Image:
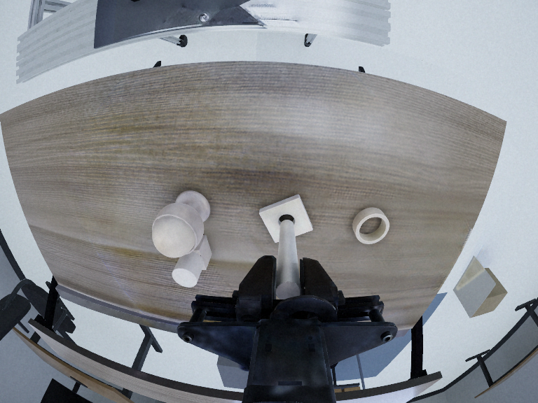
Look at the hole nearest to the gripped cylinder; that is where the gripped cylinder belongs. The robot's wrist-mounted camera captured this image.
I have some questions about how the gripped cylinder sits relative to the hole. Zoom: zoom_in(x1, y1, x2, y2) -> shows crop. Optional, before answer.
zoom_in(230, 200, 330, 300)
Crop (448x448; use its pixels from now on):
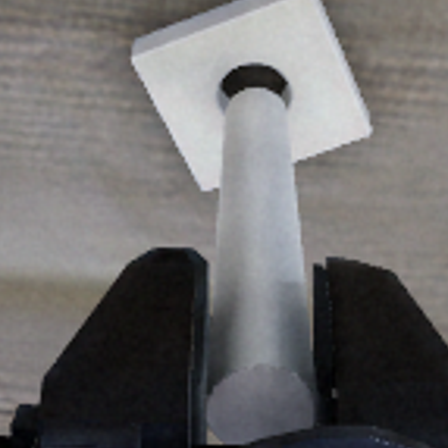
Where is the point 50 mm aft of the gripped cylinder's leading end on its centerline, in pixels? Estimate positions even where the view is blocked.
(261, 201)
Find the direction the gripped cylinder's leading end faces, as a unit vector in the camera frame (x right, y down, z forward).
[0.05, -0.22, 0.97]
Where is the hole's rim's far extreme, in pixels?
(255, 126)
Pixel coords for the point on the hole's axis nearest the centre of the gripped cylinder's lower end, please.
(254, 107)
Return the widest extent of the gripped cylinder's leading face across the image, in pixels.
63 px
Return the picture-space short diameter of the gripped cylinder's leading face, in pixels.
59 px
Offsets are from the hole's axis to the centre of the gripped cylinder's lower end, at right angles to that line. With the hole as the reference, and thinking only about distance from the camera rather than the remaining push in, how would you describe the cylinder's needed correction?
Closer to the camera
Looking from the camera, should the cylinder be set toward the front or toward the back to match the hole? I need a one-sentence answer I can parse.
It should be set toward the front.
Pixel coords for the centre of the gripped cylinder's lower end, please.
(255, 117)
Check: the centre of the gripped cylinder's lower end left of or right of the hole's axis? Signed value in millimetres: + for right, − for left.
0.2
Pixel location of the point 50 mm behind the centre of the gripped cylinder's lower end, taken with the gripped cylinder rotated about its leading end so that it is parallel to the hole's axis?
(259, 256)
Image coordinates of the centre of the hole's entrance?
(254, 96)
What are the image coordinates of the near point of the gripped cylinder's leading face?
(254, 87)
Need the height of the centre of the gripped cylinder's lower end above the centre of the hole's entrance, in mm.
4.9 mm
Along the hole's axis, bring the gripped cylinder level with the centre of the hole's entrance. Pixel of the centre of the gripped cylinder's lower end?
(255, 106)
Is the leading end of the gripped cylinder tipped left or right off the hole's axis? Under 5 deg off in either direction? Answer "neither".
neither
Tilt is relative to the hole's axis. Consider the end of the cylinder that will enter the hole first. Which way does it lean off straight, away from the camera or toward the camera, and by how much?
Away from the camera, 14°
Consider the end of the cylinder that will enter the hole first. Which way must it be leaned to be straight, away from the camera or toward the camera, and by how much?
Toward the camera, 14°
